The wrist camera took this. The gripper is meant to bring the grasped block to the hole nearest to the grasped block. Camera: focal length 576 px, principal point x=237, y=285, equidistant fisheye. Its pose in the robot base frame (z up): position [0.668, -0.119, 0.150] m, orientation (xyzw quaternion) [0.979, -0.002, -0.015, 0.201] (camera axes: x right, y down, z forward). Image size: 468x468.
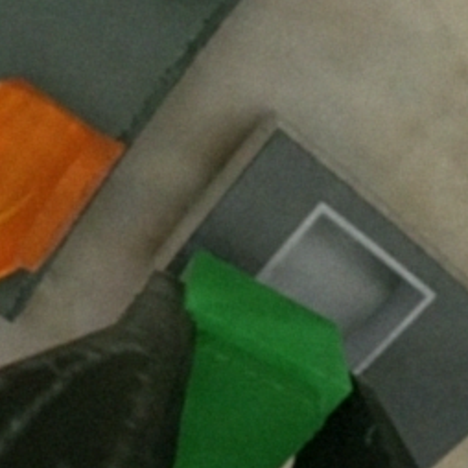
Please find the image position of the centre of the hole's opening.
x=326, y=310
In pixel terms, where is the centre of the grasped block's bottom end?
x=225, y=347
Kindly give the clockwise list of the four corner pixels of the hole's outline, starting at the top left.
x=323, y=209, x=427, y=296, x=327, y=396, x=223, y=323
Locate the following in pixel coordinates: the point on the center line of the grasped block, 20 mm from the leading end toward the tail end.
x=217, y=416
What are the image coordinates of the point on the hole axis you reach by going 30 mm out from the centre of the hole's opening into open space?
x=345, y=386
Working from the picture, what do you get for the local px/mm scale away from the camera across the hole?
4.2
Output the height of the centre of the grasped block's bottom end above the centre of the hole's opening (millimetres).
16.5 mm
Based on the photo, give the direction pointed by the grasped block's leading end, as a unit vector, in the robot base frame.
[0.02, 0.08, -1.00]
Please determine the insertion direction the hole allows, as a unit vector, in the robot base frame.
[0.00, 0.00, -1.00]
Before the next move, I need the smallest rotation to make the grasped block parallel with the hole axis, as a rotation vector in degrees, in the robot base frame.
[-5, 1, 0]
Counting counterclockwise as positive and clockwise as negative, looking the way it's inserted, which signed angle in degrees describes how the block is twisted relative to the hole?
6.3°
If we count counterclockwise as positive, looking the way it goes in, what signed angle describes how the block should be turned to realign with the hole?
-6.3°
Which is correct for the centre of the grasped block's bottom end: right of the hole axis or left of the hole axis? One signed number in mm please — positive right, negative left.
-21.0
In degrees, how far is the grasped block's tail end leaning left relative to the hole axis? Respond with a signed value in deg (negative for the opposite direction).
1.4
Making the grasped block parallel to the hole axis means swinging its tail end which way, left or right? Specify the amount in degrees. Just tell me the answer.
Right, 1.4°
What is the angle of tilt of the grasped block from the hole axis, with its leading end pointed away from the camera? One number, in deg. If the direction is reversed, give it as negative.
-4.5
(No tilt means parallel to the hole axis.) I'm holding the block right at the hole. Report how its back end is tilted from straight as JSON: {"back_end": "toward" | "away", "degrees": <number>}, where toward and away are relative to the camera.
{"back_end": "away", "degrees": 4.5}
